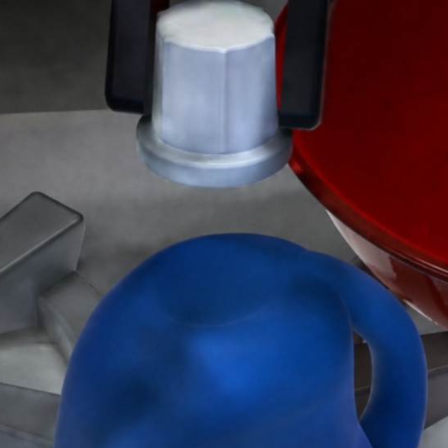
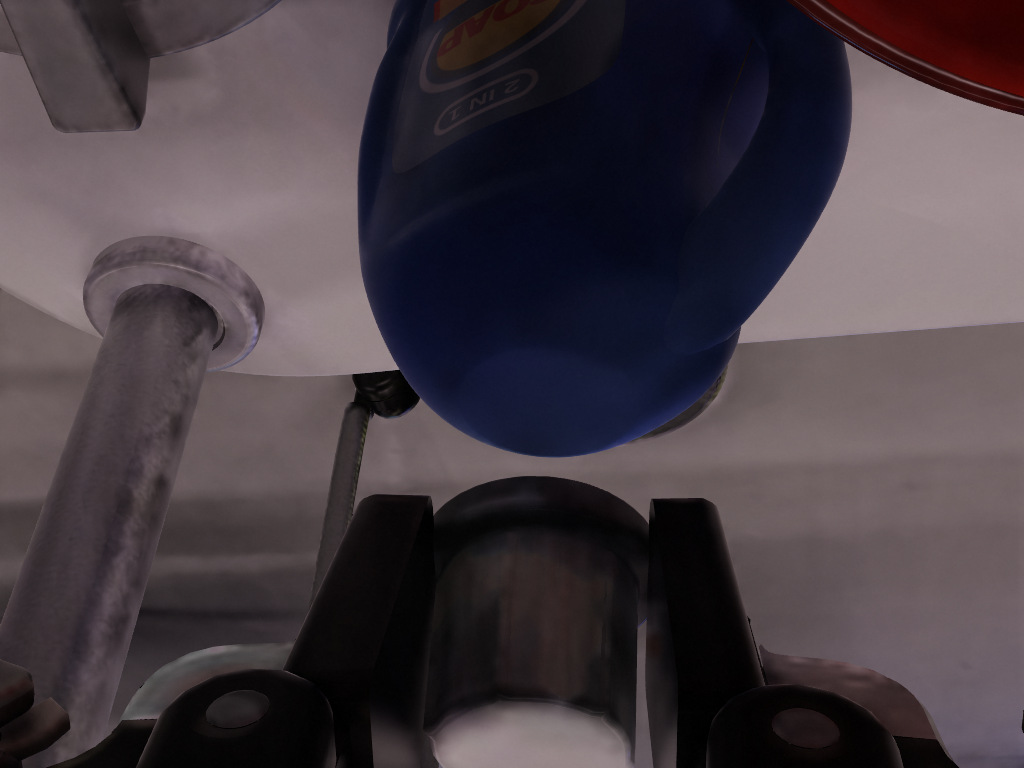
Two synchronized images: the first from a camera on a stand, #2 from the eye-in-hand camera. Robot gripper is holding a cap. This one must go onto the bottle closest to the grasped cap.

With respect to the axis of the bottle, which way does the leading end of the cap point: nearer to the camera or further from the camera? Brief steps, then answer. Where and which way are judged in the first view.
If it were straight, the cap would be seen about 52° from end-on
It's seen about 61° from end-on
Its back end leans 61 - 52 = 9° further from the camera, so its leading end points nearer to the camera
Answer: nearer

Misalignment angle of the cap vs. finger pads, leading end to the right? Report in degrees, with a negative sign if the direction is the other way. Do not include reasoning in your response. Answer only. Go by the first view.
1

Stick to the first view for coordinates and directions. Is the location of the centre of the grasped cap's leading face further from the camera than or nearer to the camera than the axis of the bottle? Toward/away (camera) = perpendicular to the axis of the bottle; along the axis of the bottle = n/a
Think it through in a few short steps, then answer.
The first view: leading end at [214, 150], bottle at [213, 279]
The second view: leading end at [540, 554], bottle at [549, 404]
Let g be the gap along the axis, d the offset away from the first view's camera, and s the offset to the right in the first view
s ≈ 1.4 mm
In the first view it looks 21.7 mm out along the axis: 0.74 g + 0.67 d = 21.7
In the second view it looks 16.4 mm out along the axis: 0.79 g - 0.59 d - 0.14 s = 16.4
Solving: g = 24.8 mm, d = 5.0 mm
Answer: further

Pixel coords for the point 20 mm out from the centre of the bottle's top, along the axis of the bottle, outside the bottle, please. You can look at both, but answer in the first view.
[208, 191]

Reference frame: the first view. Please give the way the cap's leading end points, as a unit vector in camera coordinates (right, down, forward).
[-0.05, 0.84, 0.54]

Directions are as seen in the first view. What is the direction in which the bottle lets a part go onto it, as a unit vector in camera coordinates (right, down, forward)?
[-0.02, 0.75, 0.66]

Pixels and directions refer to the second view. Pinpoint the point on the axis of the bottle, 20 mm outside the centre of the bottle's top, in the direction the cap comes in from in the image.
[539, 542]

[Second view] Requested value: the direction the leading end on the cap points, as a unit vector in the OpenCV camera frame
[0.06, -0.68, 0.73]

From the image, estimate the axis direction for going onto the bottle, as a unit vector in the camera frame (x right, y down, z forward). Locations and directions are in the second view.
[0.08, -0.78, 0.62]

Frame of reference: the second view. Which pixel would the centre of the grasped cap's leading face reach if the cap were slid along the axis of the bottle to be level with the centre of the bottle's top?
[552, 378]

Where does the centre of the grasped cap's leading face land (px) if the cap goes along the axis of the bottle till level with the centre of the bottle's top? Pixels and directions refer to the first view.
[220, 259]

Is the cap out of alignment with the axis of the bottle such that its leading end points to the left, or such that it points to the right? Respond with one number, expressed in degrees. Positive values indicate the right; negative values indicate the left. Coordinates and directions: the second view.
-1

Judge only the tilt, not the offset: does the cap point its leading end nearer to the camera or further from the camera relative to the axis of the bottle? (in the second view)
further

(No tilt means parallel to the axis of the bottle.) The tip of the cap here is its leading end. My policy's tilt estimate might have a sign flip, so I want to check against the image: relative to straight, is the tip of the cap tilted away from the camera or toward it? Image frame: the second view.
The tip is tilted away from the camera.
